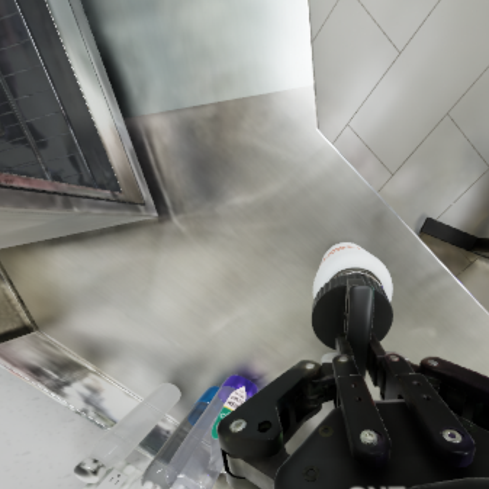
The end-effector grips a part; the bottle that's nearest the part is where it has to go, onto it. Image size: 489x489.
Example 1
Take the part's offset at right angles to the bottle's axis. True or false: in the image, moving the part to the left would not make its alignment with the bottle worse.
False
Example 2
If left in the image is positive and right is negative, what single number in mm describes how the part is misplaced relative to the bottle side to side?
+6.0 mm
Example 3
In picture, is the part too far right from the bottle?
No
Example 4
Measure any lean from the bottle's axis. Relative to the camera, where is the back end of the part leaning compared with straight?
Away from the camera
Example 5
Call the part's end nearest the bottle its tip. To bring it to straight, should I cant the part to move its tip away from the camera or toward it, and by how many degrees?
Tip away from the camera, 10°
